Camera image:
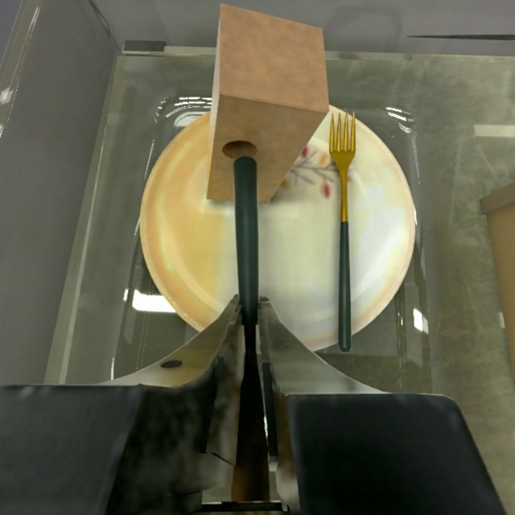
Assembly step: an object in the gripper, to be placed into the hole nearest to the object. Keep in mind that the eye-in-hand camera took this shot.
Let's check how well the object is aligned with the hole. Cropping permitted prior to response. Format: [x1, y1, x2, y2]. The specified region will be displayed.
[190, 120, 310, 240]
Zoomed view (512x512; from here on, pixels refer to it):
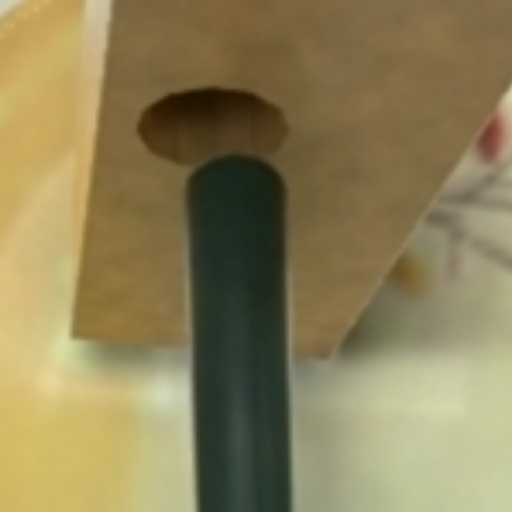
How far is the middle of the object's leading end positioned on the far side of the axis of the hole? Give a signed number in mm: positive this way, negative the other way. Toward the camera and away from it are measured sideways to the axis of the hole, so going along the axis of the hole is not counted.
6
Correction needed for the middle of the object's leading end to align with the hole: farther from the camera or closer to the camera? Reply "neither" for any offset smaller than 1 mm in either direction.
Closer
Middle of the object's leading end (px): (234, 164)
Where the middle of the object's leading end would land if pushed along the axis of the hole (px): (234, 158)
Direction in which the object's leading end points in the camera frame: [-0.04, -0.97, 0.24]
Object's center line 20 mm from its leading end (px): (238, 304)
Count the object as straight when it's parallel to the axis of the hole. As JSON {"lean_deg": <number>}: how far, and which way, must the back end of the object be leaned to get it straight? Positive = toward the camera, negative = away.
{"lean_deg": -2}
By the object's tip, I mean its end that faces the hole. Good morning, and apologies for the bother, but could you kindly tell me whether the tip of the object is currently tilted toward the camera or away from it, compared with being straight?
Away
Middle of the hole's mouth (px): (213, 130)
